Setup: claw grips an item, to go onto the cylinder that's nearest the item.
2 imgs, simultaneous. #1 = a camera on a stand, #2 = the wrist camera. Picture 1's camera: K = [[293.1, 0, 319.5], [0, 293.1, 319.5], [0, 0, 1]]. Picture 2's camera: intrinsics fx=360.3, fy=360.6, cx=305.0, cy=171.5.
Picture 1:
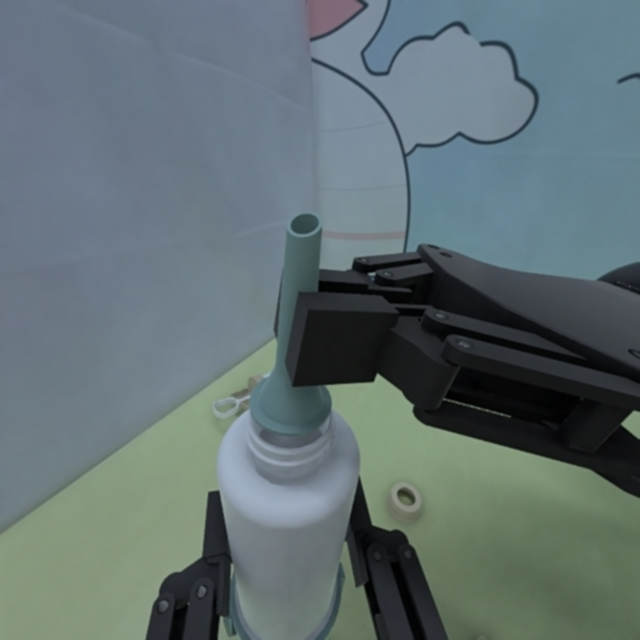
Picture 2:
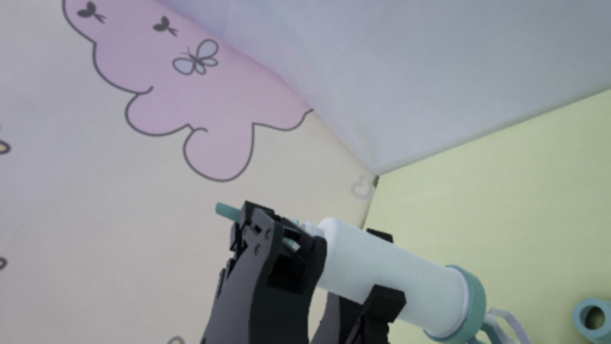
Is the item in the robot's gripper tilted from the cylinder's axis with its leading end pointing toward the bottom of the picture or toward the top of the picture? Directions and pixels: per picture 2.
up
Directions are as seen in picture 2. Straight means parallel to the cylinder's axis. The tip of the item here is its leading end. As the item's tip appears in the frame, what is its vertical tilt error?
Tip tilted up
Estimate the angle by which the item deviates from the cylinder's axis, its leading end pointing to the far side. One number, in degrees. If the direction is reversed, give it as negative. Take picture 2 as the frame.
2
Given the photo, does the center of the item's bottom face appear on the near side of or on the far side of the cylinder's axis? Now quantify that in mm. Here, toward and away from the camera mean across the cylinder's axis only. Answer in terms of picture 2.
0 mm
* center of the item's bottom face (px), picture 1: [291, 402]
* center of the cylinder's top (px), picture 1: [291, 414]
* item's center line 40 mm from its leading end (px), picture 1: [302, 256]
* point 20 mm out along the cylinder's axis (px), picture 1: [291, 355]
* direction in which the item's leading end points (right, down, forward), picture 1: [-0.10, 0.86, 0.50]
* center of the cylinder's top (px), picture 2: [297, 239]
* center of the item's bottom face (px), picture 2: [290, 236]
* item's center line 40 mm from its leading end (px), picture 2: [228, 212]
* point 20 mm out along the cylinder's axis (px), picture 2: [267, 226]
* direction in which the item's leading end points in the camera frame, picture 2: [0.89, 0.39, 0.24]
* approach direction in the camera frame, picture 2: [0.88, 0.43, 0.21]
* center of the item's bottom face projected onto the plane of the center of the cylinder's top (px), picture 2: [297, 239]
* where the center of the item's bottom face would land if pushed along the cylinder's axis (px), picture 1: [290, 414]
